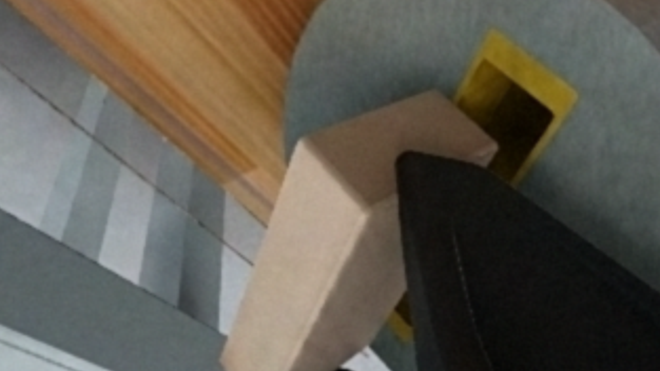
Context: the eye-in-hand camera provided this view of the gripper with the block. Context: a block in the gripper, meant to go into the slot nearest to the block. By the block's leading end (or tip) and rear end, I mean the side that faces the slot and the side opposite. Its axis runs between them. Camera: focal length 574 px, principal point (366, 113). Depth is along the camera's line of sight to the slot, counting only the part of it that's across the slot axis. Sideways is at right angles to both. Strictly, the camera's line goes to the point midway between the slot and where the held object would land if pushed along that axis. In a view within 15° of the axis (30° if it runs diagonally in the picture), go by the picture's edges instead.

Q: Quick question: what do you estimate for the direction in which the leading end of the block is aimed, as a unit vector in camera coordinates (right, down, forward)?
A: [0.70, -0.25, 0.67]

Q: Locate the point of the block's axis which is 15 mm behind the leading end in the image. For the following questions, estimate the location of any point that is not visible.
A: (339, 269)

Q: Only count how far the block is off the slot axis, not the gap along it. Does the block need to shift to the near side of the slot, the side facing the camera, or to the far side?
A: near

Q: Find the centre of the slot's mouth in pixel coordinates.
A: (441, 211)

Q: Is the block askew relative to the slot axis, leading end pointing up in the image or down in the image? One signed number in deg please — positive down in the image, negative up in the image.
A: -0.2

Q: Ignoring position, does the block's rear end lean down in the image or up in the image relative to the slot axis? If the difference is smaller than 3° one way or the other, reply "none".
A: none

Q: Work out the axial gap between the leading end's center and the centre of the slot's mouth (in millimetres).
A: 6.6

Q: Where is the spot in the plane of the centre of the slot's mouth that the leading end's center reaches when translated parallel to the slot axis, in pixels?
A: (423, 220)

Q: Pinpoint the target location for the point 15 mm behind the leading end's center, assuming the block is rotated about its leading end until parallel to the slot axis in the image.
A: (339, 268)

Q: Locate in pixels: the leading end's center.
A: (400, 233)
